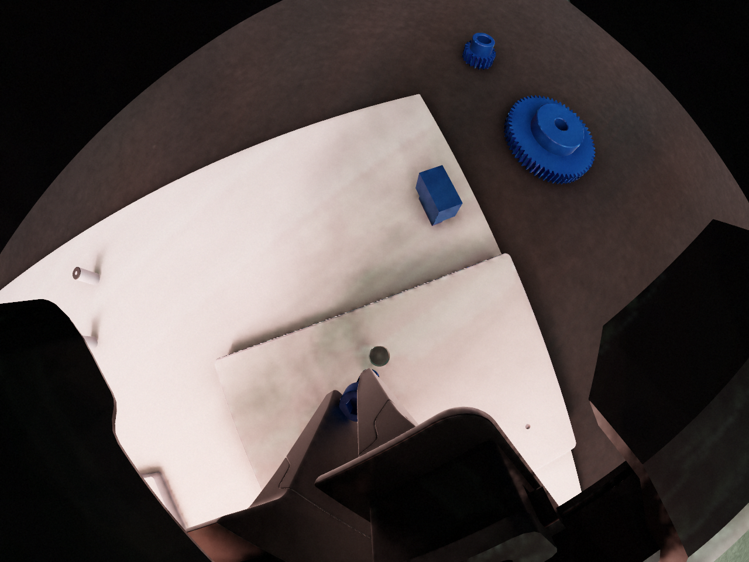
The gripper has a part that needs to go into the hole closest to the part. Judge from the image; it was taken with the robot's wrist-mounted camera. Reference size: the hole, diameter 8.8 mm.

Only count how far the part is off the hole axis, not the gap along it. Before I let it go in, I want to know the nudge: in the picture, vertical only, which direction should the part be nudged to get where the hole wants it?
Up
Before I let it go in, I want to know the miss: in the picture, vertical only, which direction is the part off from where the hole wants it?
Down
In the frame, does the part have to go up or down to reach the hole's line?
It has to go up in the frame.
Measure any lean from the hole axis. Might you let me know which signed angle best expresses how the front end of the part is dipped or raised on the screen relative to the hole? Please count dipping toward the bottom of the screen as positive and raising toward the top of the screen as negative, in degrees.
-17°
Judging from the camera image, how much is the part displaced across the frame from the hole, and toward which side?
4.1 mm toward the left
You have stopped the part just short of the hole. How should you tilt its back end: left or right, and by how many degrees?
Right, 8°
